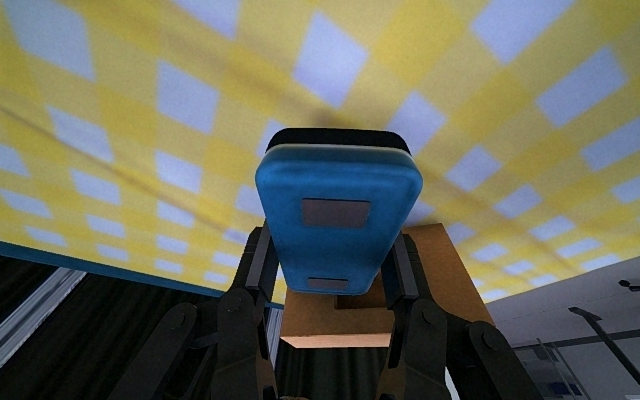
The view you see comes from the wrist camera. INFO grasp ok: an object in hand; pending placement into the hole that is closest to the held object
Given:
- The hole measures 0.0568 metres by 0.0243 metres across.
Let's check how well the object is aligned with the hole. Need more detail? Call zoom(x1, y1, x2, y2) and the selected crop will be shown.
zoom(150, 50, 500, 400)
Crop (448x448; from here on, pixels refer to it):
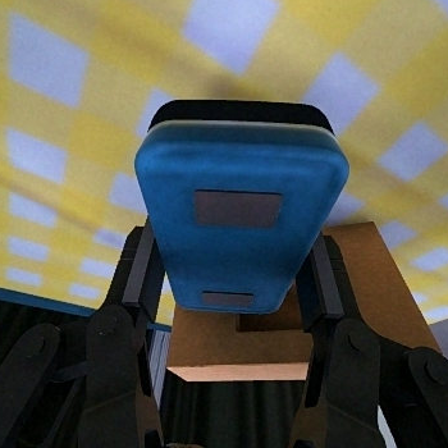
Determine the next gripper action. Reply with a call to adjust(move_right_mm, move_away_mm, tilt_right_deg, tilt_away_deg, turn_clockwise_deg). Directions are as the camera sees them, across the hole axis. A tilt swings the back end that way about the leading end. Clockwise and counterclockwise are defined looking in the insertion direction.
adjust(29.1, -14.7, -13, 7, -2)
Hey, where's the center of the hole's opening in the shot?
(285, 306)
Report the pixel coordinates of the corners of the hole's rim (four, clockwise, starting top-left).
(234, 289), (332, 281), (346, 327), (235, 332)
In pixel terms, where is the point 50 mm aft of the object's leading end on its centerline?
(230, 247)
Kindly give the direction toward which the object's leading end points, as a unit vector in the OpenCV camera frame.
[-0.01, 0.68, 0.73]
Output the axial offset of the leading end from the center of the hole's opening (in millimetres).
8 mm
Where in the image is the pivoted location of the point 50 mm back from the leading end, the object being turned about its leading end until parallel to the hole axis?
(202, 244)
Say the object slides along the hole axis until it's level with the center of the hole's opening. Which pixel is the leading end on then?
(229, 298)
